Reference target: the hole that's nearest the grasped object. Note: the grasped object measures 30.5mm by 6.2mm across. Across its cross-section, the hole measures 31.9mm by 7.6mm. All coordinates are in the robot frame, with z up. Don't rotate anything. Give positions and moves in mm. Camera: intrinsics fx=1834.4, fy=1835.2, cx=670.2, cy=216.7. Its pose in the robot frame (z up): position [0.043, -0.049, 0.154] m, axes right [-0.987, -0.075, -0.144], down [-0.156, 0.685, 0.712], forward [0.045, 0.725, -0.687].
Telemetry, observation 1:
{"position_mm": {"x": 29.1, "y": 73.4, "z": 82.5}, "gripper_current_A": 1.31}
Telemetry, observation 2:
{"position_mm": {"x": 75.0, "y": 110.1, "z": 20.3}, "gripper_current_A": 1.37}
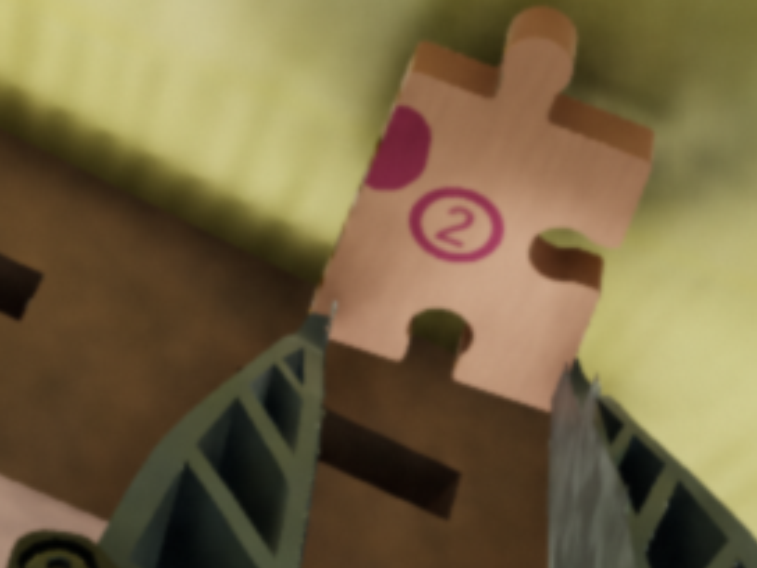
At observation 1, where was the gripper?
{"x": 29.1, "y": 73.4, "z": 82.5}
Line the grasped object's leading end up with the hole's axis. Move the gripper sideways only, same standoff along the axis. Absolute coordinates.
{"x": 75.6, "y": 109.8, "z": 20.2}
